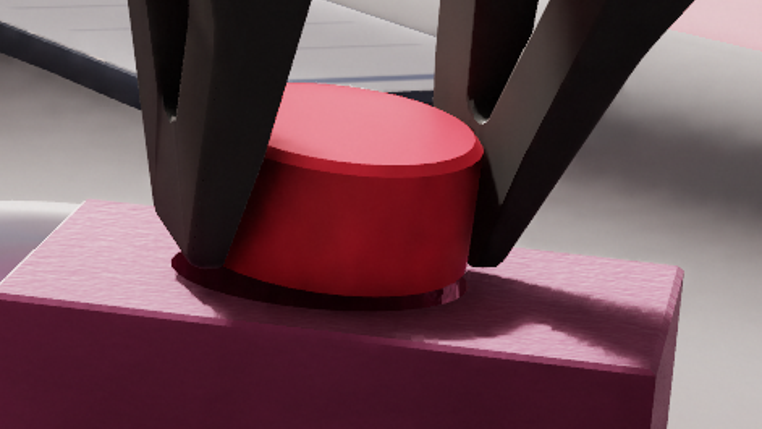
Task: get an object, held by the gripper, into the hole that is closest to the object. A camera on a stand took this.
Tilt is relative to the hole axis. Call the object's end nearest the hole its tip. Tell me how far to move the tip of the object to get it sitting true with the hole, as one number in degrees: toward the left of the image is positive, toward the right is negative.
-3°
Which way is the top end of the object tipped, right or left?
It's tipped right.
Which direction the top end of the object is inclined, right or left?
It is inclined to the right.
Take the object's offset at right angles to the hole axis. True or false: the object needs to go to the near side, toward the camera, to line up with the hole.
False
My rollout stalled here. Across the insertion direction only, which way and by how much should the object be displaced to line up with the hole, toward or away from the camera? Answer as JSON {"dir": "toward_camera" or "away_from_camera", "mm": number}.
{"dir": "away_from_camera", "mm": 2}
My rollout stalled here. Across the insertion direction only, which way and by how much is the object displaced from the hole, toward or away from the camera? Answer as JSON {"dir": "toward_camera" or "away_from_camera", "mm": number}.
{"dir": "toward_camera", "mm": 2}
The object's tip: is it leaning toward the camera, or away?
away
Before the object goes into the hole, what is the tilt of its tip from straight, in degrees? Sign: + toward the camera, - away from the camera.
-5°
